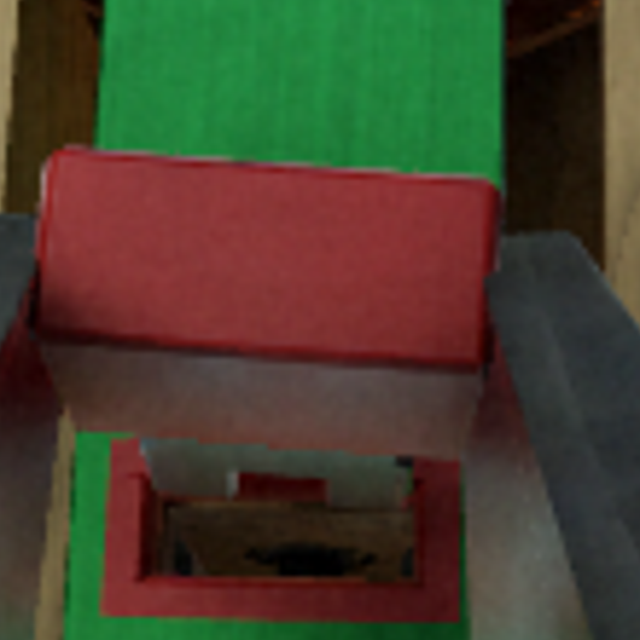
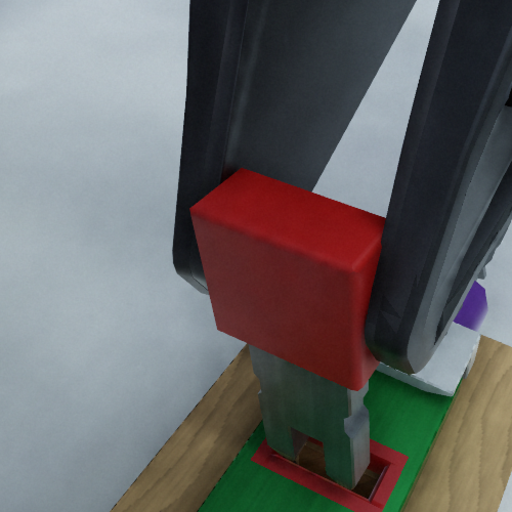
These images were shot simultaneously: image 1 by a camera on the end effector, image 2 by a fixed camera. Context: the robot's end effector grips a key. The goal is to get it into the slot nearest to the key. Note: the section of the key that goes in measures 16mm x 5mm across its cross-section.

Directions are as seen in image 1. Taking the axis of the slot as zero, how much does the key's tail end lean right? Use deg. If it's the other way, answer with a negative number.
4
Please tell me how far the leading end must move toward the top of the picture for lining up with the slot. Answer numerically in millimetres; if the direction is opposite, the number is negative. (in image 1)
-3.1
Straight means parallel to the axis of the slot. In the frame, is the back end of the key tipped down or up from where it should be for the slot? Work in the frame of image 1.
down
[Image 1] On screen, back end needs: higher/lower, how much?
Higher, 2°
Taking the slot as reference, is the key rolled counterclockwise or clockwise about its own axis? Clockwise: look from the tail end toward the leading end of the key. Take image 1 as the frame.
clockwise
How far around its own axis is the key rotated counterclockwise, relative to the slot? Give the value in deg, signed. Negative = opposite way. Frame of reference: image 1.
-3
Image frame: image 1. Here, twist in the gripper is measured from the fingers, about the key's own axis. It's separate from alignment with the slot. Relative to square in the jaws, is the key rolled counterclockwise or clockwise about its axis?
clockwise
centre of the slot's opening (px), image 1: [281, 531]
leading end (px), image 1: [284, 476]
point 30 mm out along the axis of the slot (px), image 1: [230, 418]
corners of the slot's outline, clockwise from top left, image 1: [149, 480], [418, 484], [416, 581], [144, 576]
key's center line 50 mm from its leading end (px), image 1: [266, 268]
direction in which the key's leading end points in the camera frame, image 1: [0.02, 0.47, 0.88]
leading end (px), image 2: [319, 466]
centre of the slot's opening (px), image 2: [330, 458]
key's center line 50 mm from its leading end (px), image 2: [293, 226]
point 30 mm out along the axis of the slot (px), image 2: [332, 349]
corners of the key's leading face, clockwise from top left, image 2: [288, 439], [364, 476], [353, 495], [275, 456]
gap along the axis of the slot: 2.6 mm
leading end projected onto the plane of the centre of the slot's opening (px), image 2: [319, 474]
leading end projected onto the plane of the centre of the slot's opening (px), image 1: [288, 485]
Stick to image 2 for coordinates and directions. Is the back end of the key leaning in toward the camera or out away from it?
away
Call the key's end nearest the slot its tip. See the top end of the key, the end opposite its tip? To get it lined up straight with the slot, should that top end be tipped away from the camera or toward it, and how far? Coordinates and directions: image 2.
Toward the camera, 4 degrees.
